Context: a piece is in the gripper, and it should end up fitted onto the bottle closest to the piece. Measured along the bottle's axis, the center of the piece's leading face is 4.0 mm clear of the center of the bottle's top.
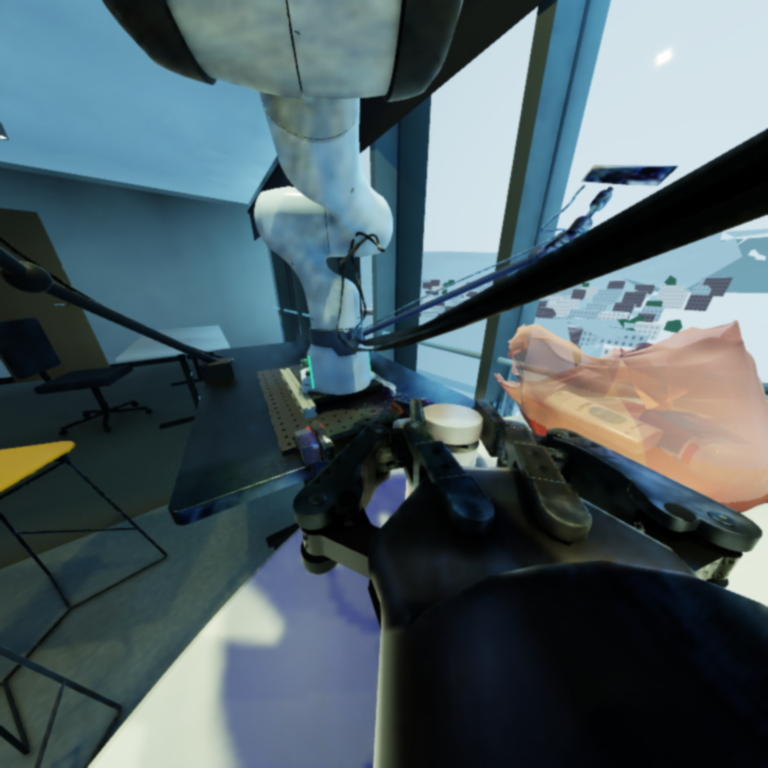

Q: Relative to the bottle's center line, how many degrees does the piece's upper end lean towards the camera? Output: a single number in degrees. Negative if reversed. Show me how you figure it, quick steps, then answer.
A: Lower end at (449, 430)
10 mm back along its center line: (450, 416)
If it were straight, that would be at (451, 417)
The difference has a component of 1.0 px farther from the camera
At about 0.75 px/mm, that's 1.0 / 0.75 = 1.3 mm
Its upper end leans asin(1.3 / 10) = 7° that way, so its lower end points closer to the camera
So: -7
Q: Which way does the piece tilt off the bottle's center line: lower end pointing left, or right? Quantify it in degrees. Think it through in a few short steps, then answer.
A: Lower end at (449, 430)
10 mm back along its center line: (450, 416)
If it were straight, that would be at (451, 417)
The difference has a component of 0.8 px left
At about 1.6 px/mm, that's 0.8 / 1.6 = 0.5 mm
Its upper end leans asin(0.5 / 10) = 3° that way, so its lower end points right
So: right, 3°
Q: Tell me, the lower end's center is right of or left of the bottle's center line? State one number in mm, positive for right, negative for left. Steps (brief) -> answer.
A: Lower end at (449, 430), bottle at (451, 436)
Gap along the axis ≈ 4.0 mm
Pushed straight on, it lands at (448, 435)
Its miss has a component of 3.2 px left
Scale that way ≈ 1.56 px/mm
Offset = 3.2 / 1.56 = 2.1 mm
So: -2.1
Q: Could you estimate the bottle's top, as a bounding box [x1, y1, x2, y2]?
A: [425, 422, 478, 453]
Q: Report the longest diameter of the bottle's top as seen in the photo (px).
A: 55 px
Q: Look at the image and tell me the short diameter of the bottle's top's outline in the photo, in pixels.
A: 29 px
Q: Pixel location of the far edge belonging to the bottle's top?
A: (453, 423)
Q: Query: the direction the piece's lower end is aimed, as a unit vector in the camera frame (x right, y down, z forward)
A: [0.00, 0.97, 0.25]
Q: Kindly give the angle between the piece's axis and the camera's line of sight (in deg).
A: 65°
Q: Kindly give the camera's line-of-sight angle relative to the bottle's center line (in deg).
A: 57°
